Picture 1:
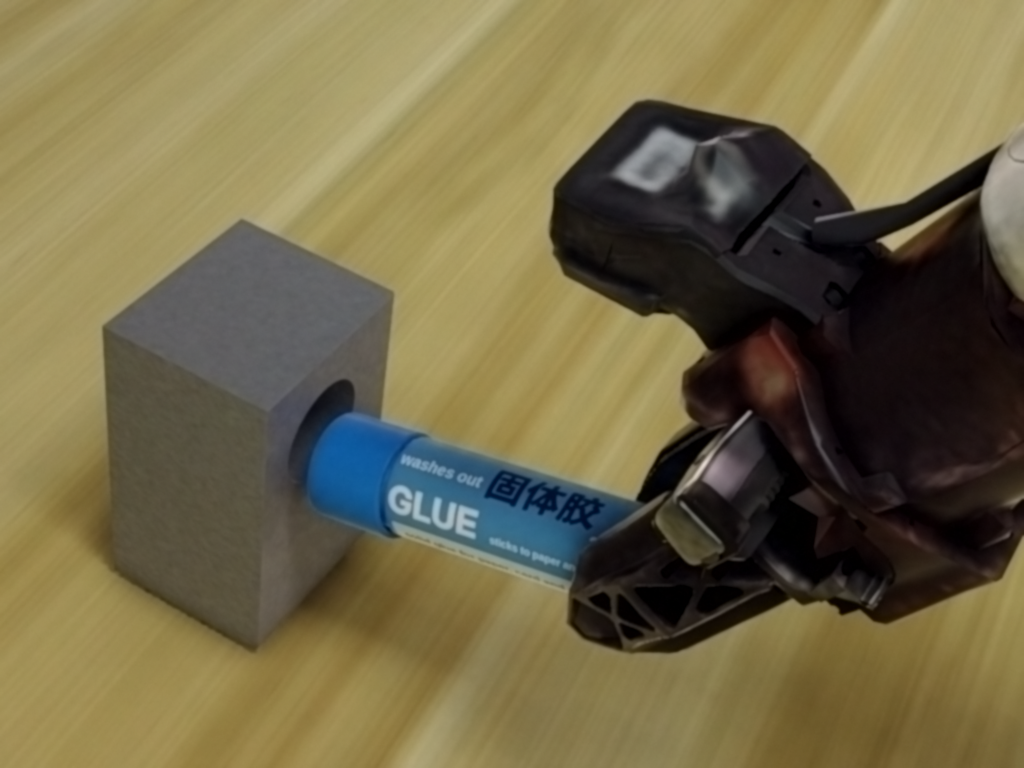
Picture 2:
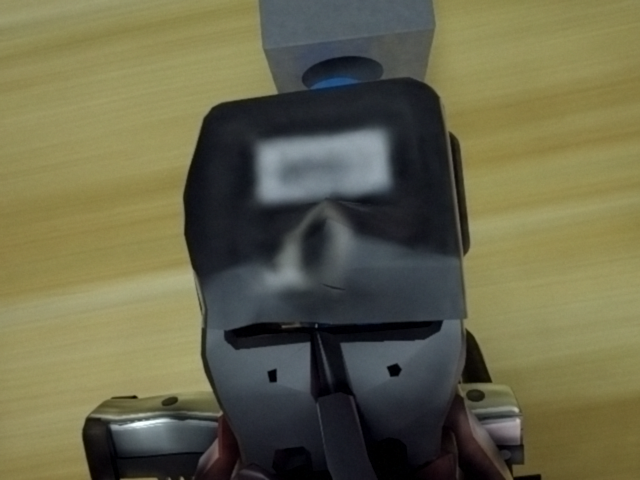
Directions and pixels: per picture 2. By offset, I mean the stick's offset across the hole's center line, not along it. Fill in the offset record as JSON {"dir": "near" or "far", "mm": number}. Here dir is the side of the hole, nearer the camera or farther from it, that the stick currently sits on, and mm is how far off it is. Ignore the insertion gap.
{"dir": "far", "mm": 5.1}

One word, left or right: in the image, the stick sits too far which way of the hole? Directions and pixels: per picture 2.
left

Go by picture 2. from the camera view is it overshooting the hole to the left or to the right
to the left

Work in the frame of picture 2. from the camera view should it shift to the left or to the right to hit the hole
to the right

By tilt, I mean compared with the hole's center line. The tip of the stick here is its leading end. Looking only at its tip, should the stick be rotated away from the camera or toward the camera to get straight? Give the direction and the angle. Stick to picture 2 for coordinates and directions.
Toward the camera, 14°

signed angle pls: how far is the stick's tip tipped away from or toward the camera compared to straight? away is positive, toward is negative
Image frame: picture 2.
+14°

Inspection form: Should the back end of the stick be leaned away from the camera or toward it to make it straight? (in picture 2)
The back end should be leaned 14° away from the camera.
